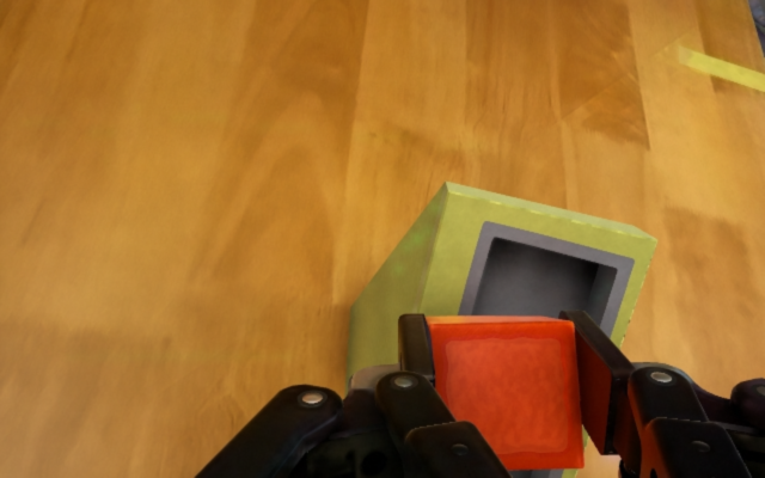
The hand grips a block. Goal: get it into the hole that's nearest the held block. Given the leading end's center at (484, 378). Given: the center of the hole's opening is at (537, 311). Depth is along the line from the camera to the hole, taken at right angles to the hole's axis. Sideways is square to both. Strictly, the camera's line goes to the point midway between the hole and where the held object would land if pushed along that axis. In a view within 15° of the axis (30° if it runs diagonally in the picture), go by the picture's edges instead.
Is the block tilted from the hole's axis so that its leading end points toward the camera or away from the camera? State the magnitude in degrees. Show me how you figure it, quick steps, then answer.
Leading end at (484, 378)
20 mm back along its center line: (498, 389)
If it were straight, that would be at (491, 412)
The difference has a component of 18.2 px toward the camera
At about 3.49 px/mm, that's 18.2 / 3.49 = 5.2 mm
Its back end leans asin(5.2 / 20) = 15° that way, so its leading end points away from the camera
So: Away, 15°

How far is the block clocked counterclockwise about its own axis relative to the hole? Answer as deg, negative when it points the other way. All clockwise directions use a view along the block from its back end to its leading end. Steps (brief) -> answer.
Across its leading end, its midline runs from (482, 315) to (487, 444)
Matched to the hole, that would run from (498, 316) to (470, 442)
So it's rolled about 15° counterclockwise
So: +15

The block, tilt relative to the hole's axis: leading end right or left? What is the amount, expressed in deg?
Left, 11°

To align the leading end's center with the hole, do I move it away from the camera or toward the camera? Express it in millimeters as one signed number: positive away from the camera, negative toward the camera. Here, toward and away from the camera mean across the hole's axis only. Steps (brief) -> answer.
Leading end at (484, 378), hole at (537, 311)
Gap along the axis ≈ 21.7 mm
Pushed straight in, it lands at (478, 349)
Its miss has a component of 17.0 px away from the camera
Scale that way ≈ 2.86 px/mm
Offset = 17.0 / 2.86 = 5.9 mm
So: -5.9

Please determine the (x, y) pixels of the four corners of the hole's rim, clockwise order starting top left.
(492, 236), (620, 266), (580, 384), (459, 355)

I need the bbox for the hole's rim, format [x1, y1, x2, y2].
[459, 236, 620, 384]

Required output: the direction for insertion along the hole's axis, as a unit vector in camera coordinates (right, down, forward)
[0.07, -0.22, 0.97]

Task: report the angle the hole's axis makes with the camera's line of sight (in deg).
22°

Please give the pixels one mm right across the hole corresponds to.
3.1

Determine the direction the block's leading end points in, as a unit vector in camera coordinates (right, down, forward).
[-0.02, 0.09, 1.00]
